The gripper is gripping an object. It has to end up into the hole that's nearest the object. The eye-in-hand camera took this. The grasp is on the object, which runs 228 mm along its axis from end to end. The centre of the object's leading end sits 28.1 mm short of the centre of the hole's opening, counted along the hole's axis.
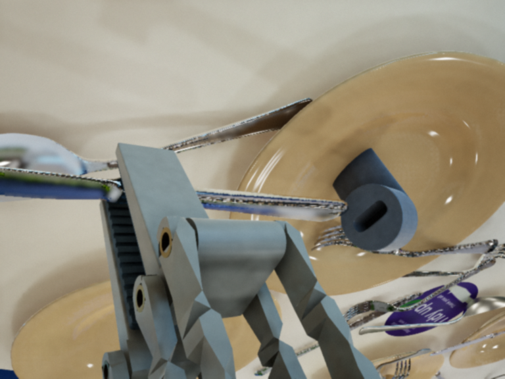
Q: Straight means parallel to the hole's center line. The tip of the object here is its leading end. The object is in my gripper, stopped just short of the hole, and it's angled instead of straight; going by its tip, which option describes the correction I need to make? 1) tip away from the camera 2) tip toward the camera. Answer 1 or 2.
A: 1

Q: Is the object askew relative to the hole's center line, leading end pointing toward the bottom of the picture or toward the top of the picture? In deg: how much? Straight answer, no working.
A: up, 2 degrees

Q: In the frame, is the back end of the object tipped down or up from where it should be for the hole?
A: down

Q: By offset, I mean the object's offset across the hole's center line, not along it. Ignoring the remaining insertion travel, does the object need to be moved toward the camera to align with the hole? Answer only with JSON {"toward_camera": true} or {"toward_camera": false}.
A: {"toward_camera": true}

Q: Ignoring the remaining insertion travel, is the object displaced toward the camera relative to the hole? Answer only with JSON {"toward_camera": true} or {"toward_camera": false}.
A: {"toward_camera": false}
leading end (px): (341, 212)
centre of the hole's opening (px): (369, 216)
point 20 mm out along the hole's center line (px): (352, 214)
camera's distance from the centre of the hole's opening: 22.3 cm
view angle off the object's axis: 43 degrees
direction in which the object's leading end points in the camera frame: [0.82, 0.11, 0.56]
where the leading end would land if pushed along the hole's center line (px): (367, 216)
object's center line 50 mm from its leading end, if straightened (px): (278, 202)
